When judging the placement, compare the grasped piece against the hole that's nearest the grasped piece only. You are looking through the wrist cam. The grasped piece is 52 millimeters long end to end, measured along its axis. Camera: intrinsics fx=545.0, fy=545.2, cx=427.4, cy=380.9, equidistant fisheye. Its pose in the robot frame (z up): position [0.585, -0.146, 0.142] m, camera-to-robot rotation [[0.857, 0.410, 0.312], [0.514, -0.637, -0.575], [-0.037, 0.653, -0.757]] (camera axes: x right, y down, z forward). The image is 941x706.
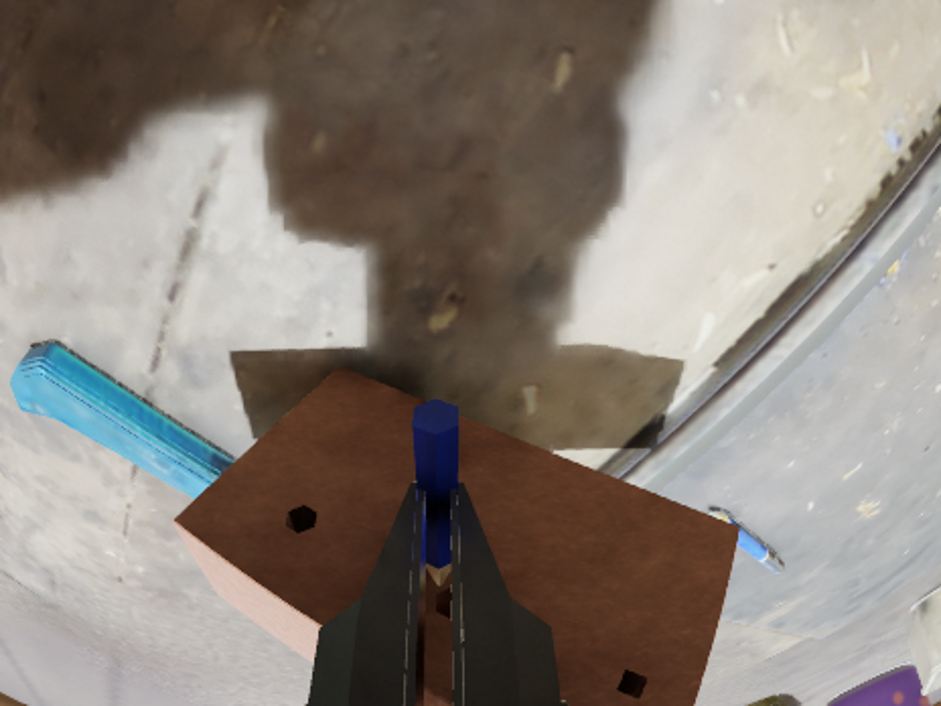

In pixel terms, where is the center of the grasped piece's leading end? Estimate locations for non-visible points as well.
(439, 584)

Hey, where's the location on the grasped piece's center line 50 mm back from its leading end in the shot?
(435, 425)

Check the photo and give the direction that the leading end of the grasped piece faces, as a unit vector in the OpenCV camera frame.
[0.03, 0.77, 0.64]

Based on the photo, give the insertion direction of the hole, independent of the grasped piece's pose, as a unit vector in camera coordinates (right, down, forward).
[0.00, 0.76, 0.65]

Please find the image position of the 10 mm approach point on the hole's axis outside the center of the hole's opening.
(455, 582)

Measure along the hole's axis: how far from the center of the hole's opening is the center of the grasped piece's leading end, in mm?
5.8 mm

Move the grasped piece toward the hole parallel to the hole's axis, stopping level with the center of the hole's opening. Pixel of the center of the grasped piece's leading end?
(439, 595)

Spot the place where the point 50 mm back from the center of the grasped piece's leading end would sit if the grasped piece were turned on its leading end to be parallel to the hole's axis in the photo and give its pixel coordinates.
(444, 429)

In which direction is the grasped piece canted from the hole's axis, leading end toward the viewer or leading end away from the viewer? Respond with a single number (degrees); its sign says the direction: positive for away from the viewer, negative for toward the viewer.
-1

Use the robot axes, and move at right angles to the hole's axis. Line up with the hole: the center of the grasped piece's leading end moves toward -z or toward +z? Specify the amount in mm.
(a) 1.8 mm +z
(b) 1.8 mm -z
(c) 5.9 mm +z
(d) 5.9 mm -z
a

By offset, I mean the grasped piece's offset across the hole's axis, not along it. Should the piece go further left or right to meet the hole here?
right

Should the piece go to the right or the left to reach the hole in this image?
The right

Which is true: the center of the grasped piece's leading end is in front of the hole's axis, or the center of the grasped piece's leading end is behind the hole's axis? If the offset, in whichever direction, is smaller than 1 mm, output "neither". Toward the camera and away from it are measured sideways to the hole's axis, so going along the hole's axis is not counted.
behind

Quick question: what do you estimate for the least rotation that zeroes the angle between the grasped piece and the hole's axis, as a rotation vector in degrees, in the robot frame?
[1, 0, -1]

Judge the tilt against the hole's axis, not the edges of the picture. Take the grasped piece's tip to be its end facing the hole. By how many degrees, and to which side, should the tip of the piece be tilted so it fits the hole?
2° to the left

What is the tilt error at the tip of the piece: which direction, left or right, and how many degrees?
Right, 2°

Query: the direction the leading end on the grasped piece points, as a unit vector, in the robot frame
[0.54, -0.84, 0.02]
